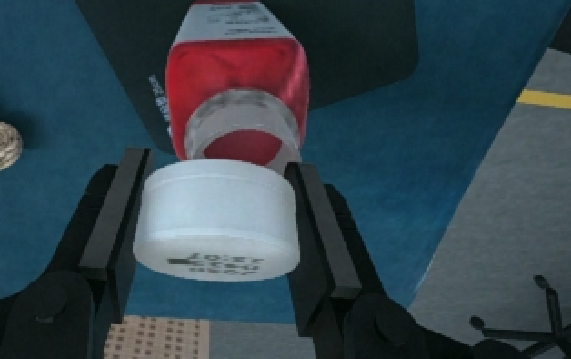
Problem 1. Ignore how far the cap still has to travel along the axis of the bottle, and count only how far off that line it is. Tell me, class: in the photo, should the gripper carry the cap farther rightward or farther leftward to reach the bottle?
It should carry it farther rightward.
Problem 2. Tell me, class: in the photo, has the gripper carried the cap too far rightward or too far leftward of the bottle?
It has carried it too far leftward.
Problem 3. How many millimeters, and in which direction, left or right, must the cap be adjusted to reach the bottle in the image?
8 mm, right
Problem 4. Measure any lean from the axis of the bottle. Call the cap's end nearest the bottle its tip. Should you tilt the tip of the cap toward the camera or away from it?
away
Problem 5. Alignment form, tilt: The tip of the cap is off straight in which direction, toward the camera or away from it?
The tip is off straight by 24° toward the camera.
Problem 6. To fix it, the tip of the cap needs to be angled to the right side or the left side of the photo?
It needs to be angled to the left side.
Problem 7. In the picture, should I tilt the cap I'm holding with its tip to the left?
Yes
